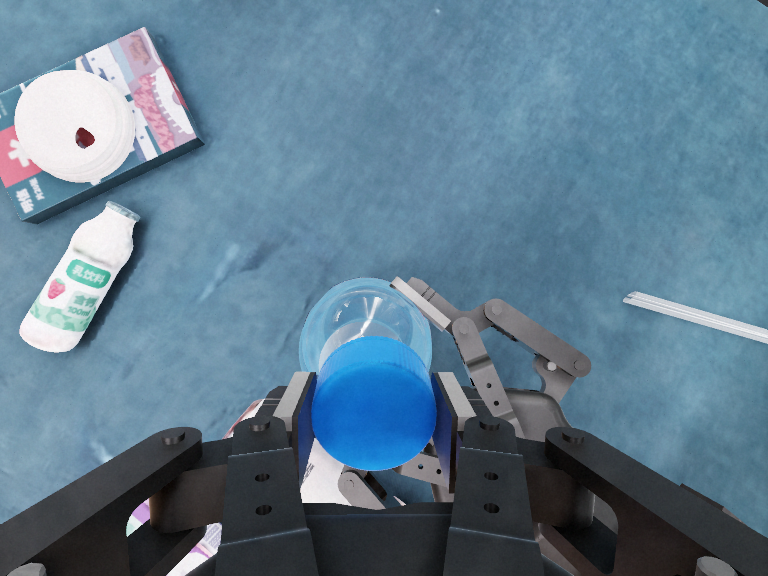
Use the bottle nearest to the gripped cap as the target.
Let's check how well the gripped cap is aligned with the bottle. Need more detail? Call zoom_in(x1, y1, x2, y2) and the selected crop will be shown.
zoom_in(280, 280, 480, 480)
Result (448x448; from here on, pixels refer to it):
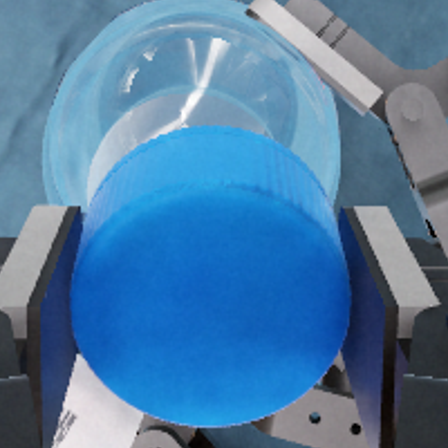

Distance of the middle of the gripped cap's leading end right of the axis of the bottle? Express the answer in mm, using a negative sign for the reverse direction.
3.8

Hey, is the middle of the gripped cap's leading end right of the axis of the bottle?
yes

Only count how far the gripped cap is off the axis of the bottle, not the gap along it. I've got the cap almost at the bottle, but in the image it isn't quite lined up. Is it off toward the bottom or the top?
bottom

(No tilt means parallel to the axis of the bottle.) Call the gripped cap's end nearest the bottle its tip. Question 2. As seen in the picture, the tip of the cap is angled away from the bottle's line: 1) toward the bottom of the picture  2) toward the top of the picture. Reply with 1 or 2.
2

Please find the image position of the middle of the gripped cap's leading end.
[210, 241]

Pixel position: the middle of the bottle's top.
[187, 193]

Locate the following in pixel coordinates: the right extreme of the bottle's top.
[288, 193]

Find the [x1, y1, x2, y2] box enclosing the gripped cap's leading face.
[83, 124, 336, 349]

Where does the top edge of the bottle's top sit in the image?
[187, 92]

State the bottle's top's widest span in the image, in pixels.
203

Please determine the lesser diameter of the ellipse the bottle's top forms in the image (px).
198

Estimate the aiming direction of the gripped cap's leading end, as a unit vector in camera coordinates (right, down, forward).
[-0.02, -0.29, 0.96]

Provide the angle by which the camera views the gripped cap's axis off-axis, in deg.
30

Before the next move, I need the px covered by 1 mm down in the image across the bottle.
6.0

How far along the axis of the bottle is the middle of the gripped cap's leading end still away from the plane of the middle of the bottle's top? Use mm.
Unclear from nearly end-on: about 2 to 20 mm. A side view would help.

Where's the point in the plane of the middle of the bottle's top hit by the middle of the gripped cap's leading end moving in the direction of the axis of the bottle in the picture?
[210, 232]
